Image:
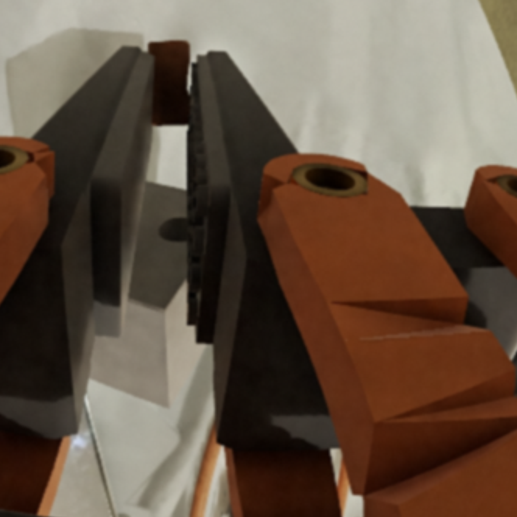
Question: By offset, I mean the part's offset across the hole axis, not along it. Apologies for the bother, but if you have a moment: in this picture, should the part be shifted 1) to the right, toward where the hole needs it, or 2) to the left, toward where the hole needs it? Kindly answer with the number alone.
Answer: 1

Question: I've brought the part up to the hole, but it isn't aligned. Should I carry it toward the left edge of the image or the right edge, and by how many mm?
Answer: The right edge, 2 mm

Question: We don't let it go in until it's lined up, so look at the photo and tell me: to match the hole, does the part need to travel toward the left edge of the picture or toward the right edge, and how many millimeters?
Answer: Toward the right edge, 2 mm

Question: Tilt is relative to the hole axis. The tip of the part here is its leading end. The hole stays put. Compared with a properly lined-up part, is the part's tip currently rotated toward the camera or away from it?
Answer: The tip is rotated 15° toward the camera.

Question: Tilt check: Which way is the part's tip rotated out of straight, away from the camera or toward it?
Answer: The tip is rotated 15° toward the camera.

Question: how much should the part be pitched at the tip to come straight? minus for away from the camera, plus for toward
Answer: -15°

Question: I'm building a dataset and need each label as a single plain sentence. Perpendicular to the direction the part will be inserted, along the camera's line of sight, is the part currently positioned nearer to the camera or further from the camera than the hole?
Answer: It is positioned nearer to the camera.
